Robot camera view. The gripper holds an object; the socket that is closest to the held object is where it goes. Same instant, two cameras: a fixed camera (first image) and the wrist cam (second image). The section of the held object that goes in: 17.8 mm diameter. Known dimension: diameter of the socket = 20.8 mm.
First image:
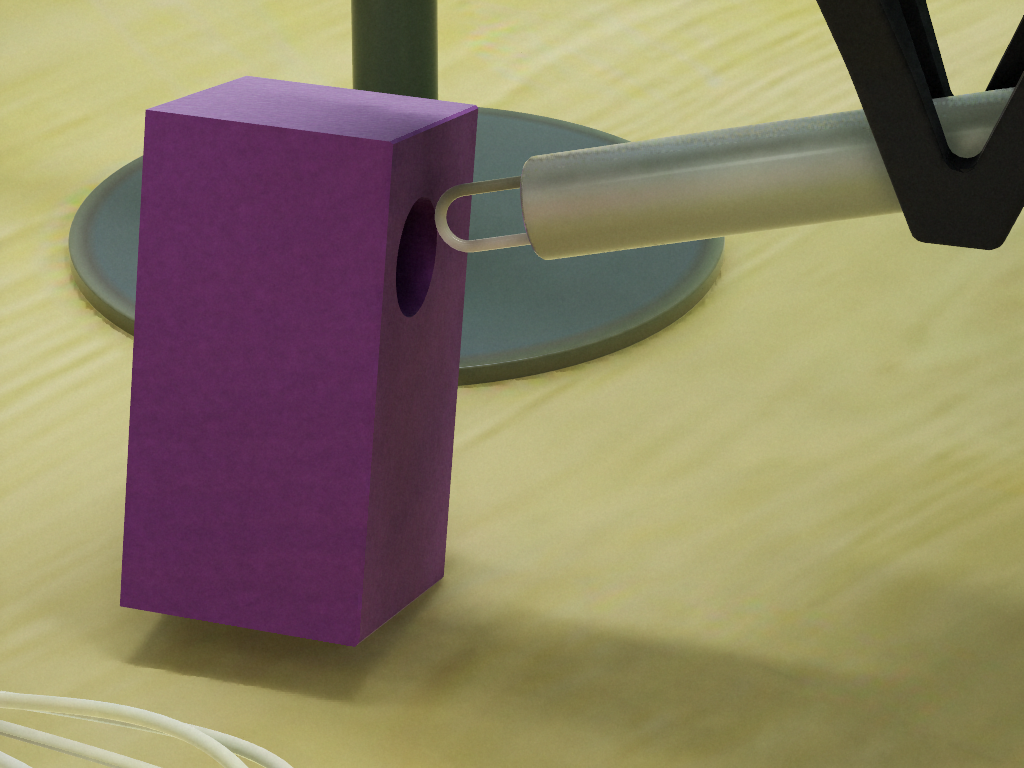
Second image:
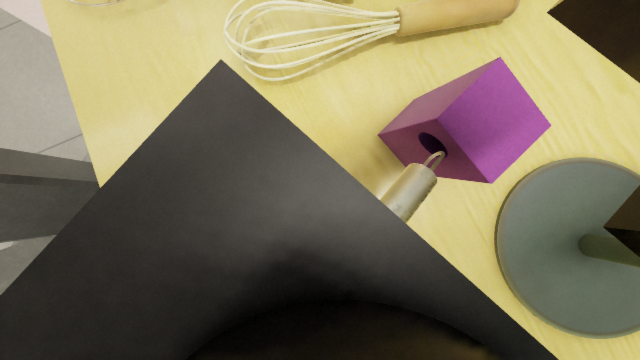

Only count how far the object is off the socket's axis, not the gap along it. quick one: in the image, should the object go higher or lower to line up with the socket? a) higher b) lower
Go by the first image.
b
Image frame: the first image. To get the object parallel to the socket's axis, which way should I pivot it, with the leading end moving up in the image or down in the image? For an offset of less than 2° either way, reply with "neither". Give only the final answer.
Up
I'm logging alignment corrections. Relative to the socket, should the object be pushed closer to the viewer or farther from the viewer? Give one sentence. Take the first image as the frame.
It should be pushed closer to the viewer.
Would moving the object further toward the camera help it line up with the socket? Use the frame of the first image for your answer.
Yes
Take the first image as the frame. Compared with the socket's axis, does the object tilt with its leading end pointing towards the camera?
No
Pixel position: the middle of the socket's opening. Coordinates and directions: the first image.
(416, 257)
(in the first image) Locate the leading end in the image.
(435, 222)
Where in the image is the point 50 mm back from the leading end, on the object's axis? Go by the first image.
(714, 183)
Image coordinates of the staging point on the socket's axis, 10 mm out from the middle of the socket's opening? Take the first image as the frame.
(472, 264)
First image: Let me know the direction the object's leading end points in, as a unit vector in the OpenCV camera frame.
[-0.94, 0.12, 0.32]
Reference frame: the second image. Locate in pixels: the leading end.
(440, 151)
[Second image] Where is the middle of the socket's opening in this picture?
(432, 145)
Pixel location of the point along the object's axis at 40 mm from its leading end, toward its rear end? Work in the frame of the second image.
(400, 202)
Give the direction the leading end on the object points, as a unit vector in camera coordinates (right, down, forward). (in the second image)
[0.66, -0.70, 0.28]
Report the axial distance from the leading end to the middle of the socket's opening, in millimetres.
1.6 mm
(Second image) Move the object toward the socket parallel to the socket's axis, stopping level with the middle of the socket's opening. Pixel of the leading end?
(442, 150)
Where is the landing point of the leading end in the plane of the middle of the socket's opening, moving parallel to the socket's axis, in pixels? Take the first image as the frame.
(426, 221)
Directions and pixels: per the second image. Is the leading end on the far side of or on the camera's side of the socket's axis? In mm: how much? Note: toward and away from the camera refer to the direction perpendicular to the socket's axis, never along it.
Camera's side, 3.8 mm
